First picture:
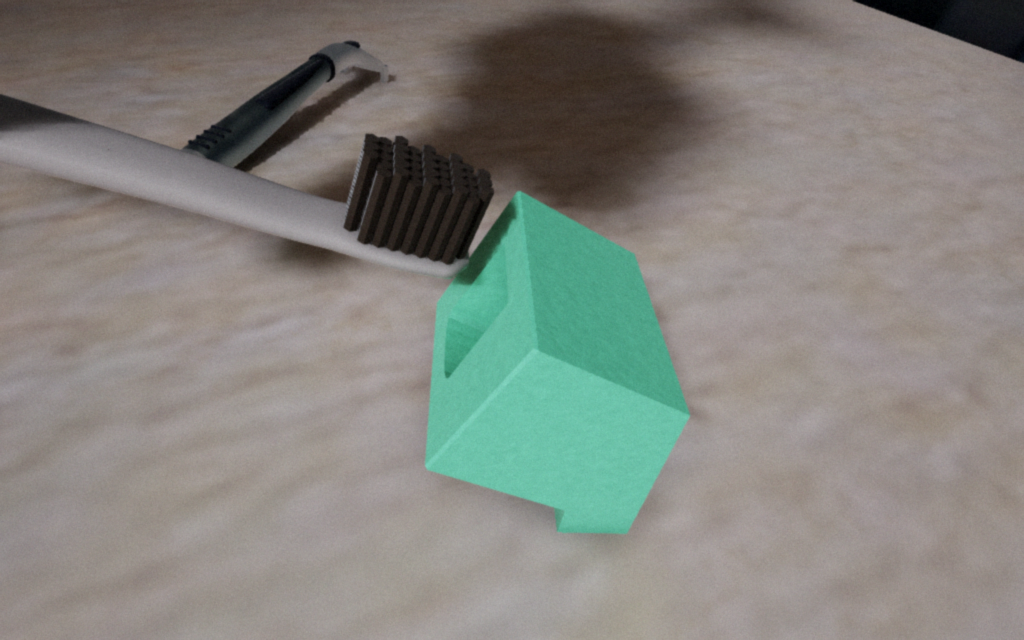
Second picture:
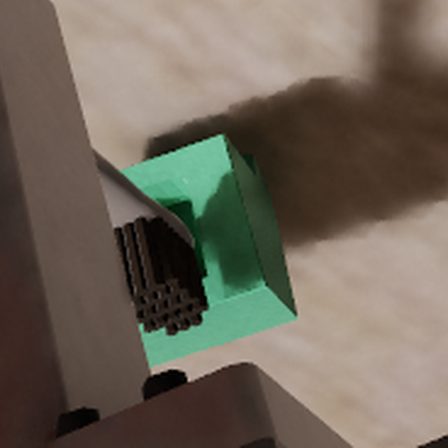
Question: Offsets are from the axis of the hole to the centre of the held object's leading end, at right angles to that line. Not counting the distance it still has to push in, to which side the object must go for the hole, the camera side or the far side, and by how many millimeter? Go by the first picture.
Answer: To the far side, 4 mm.
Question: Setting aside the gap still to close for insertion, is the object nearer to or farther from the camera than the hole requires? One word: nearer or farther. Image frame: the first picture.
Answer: nearer
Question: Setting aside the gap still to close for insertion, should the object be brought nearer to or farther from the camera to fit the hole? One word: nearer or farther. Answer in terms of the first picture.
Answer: farther
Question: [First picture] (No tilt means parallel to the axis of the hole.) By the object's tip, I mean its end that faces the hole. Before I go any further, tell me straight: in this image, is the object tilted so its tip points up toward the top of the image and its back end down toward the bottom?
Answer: Yes
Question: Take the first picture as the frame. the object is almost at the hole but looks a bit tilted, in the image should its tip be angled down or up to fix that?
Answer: its tip should be angled down.
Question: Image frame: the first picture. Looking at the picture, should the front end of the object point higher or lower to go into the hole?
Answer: lower
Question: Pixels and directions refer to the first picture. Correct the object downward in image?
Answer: Yes
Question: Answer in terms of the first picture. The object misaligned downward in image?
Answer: No
